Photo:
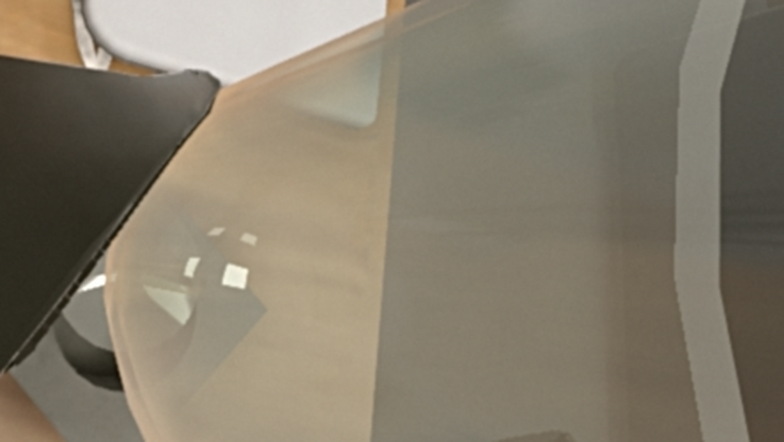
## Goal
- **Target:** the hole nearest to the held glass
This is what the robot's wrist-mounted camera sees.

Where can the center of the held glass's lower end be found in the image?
[128, 271]

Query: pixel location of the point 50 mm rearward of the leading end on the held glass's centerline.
[169, 276]

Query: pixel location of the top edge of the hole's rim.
[139, 234]

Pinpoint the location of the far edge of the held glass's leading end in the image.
[200, 285]

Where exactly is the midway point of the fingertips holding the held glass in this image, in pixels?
[355, 269]

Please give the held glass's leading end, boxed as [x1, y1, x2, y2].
[52, 195, 200, 352]

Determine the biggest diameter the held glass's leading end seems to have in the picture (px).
158 px

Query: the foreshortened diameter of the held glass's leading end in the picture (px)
148 px

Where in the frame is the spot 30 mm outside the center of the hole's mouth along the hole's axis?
[152, 317]

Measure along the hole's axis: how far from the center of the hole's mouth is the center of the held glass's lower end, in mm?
13 mm

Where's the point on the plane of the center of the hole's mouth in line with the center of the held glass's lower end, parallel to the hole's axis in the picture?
[119, 270]

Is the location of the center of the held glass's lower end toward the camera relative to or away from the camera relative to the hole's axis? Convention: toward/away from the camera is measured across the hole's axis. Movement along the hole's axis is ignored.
toward

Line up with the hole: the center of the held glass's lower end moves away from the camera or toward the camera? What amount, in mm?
away, 6 mm

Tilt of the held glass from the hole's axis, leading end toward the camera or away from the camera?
away

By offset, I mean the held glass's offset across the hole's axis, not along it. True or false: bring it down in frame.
True
